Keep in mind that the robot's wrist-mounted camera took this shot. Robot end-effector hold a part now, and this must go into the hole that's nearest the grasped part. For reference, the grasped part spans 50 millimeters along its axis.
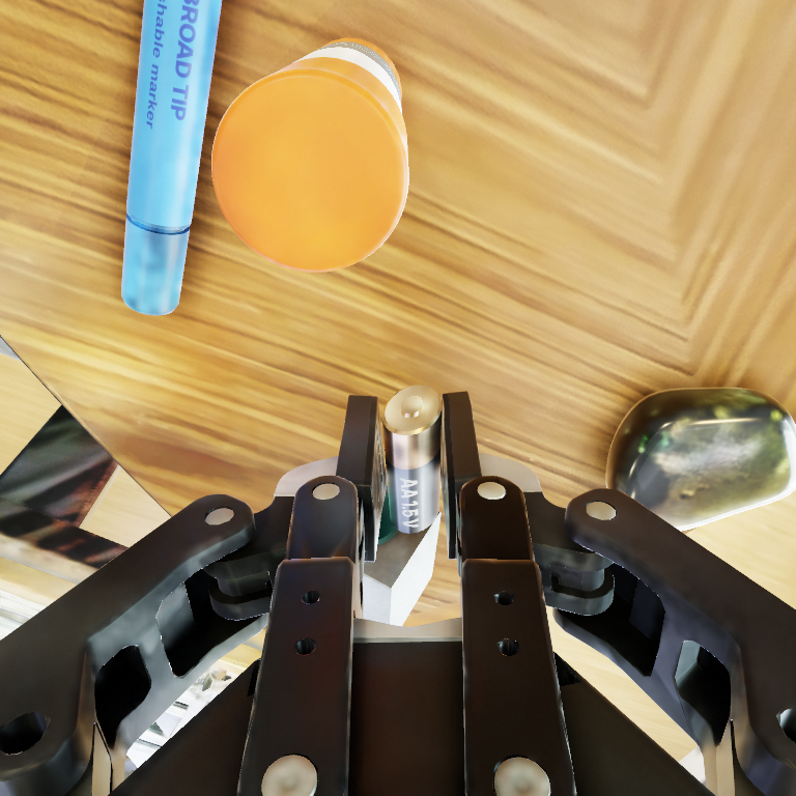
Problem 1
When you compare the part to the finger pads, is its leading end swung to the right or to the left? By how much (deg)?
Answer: 0 degrees
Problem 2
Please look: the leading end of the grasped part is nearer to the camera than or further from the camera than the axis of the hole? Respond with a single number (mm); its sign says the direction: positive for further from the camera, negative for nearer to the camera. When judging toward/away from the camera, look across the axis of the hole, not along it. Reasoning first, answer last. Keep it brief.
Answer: Leading end at (414, 513), hole at (372, 519)
Gap along the axis ≈ 2.6 mm
Pushed straight in, it lands at (414, 518)
Its miss has a component of 3.8 px further from the camera
Scale that way ≈ 2.9 px/mm
Offset = 3.8 / 2.9 = 1.3 mm
So: 1.3
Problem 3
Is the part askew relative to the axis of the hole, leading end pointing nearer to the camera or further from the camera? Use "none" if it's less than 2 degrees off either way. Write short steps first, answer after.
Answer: If it were straight, the part would be seen about 34° from end-on
It's seen about 30° from end-on
Its back end leans 34 - 30 = 4° nearer to the camera, so its leading end points further from the camera
So: Further
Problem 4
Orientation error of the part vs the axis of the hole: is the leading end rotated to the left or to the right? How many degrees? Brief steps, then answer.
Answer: Leading end at (414, 513)
30 mm back along its center line: (412, 453)
If it were straight, that would be at (420, 447)
The difference has a component of 7.7 px to the left
At about 3.9 px/mm, that's 7.7 / 3.9 = 2.0 mm
Its back end leans asin(2.0 / 30) = 4° that way, so its leading end points to the right
So: 4 degrees right
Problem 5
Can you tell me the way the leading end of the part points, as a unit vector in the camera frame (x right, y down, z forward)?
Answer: [0.03, 0.64, 0.77]
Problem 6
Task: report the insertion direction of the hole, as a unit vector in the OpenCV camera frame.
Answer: [-0.04, 0.69, 0.72]
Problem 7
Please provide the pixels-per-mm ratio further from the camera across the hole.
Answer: 2.9
